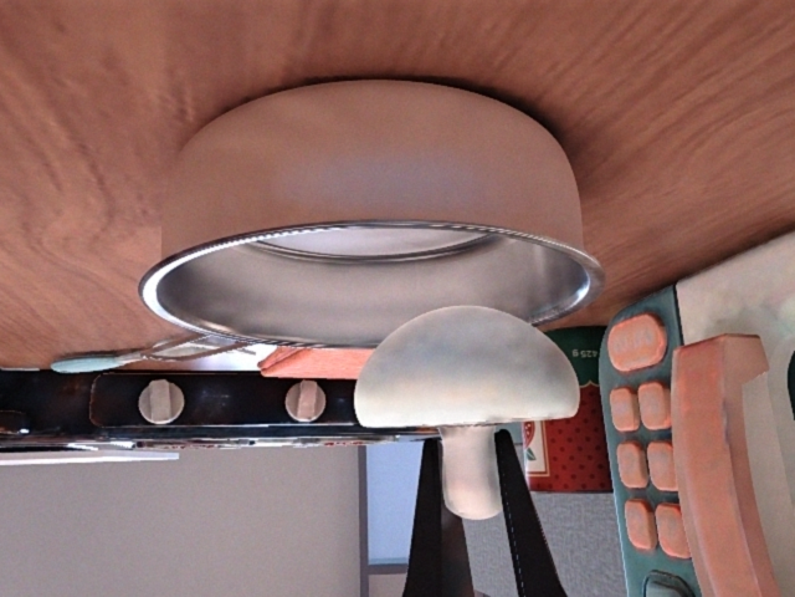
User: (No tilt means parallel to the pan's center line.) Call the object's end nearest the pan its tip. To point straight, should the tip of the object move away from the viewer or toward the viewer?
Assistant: away

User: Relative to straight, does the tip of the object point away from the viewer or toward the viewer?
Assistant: toward

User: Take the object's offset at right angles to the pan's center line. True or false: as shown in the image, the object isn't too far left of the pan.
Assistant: True

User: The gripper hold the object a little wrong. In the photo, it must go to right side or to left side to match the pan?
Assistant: Left side

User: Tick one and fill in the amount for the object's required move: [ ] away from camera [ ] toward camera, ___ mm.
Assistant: Away from camera, 8 mm

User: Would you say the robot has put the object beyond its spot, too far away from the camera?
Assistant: No
